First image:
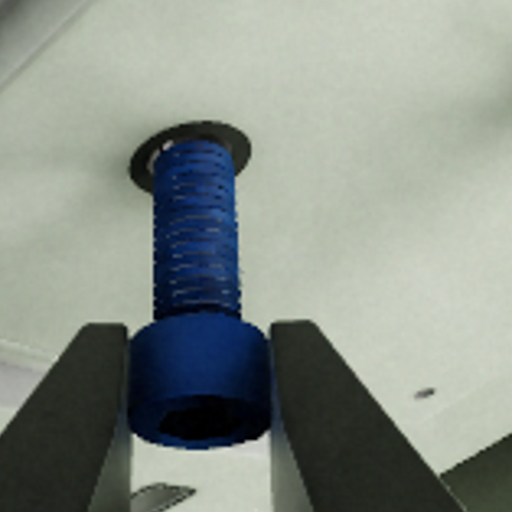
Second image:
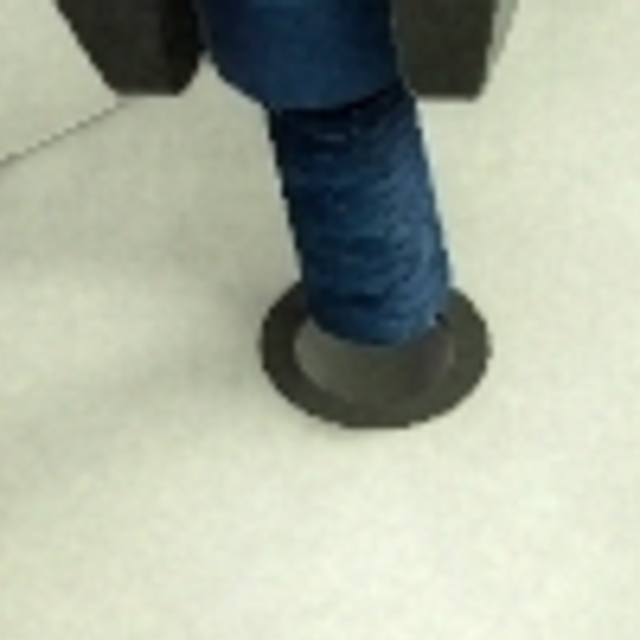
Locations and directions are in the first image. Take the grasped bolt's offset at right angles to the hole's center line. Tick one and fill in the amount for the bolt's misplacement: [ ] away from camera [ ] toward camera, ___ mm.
Toward camera, 1.8 mm
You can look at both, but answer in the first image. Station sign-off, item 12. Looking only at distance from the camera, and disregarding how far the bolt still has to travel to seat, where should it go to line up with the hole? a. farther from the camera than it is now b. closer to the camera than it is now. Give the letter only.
a
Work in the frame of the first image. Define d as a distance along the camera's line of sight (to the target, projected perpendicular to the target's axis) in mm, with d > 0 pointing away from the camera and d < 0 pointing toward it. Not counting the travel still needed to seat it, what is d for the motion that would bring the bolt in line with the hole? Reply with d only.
1.8
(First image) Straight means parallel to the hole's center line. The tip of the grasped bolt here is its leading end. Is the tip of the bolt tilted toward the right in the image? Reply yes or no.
yes
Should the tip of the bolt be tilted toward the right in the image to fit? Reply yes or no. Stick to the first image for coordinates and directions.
no
